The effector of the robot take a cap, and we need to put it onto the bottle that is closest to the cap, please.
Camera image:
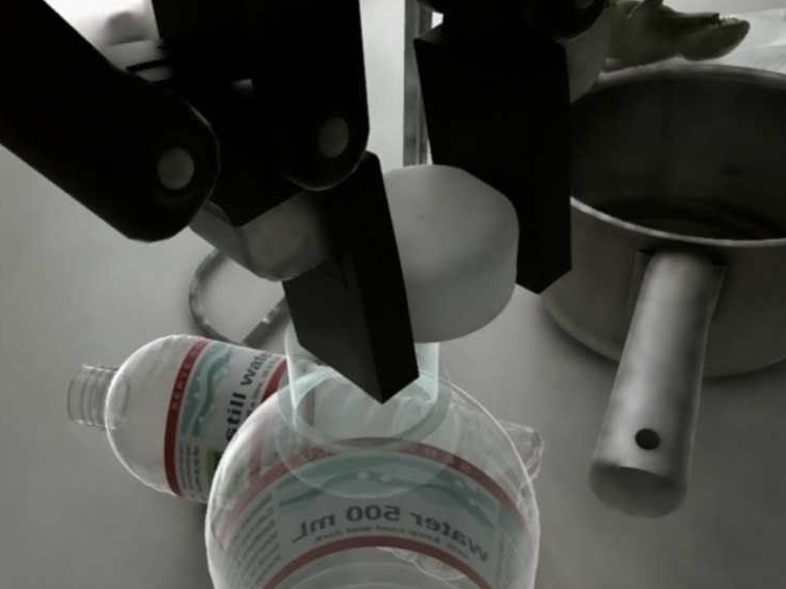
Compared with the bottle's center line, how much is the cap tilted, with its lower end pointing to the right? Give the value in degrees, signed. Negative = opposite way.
1

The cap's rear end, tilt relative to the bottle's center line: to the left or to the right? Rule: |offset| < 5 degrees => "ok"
ok

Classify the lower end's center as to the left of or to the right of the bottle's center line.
Right

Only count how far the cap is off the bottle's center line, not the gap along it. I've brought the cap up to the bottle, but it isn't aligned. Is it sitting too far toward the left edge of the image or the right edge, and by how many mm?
The right edge, 9.7 mm

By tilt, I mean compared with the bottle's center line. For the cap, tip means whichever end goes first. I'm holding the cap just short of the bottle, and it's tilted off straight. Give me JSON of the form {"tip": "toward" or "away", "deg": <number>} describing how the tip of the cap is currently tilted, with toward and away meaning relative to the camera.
{"tip": "away", "deg": 8}

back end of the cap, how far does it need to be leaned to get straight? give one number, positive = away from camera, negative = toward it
+8°

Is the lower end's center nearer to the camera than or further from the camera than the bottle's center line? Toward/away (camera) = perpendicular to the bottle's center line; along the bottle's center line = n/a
Further

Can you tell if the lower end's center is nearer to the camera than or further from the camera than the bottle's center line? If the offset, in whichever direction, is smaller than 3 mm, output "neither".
Further
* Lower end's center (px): [423, 275]
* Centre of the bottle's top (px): [363, 386]
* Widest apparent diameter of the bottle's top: 174 px
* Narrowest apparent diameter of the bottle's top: 120 px
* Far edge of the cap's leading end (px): [419, 215]
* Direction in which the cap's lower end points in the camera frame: [0.13, 0.63, 0.76]
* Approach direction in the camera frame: [0.10, 0.74, 0.67]
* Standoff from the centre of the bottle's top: 17.8 mm
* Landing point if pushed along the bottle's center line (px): [422, 360]
